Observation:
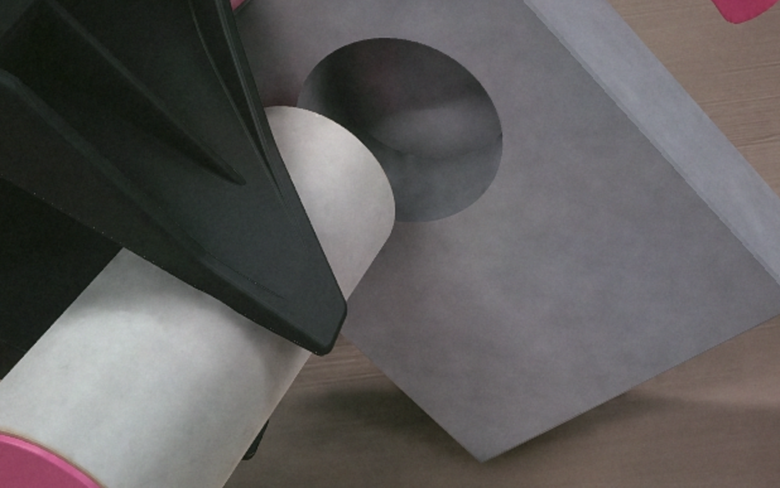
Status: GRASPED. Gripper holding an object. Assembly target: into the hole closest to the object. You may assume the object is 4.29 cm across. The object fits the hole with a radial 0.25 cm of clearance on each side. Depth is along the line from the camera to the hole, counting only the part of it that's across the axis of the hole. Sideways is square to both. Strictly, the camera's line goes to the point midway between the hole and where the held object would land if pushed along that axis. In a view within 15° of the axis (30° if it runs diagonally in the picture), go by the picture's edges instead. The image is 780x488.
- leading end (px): [311, 183]
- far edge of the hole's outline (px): [358, 208]
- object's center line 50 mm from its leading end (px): [199, 327]
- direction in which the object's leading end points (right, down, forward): [0.40, -0.60, 0.69]
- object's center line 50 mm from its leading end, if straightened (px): [235, 321]
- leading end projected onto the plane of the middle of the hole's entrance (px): [321, 163]
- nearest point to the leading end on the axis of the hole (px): [388, 154]
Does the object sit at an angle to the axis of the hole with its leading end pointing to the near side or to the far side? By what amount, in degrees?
near side, 7.8°
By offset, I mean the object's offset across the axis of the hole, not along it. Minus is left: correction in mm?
12.4 mm
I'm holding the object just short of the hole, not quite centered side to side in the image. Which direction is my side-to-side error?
Leftward.
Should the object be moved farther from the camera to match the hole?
No
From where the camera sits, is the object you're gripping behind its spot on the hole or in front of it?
Behind
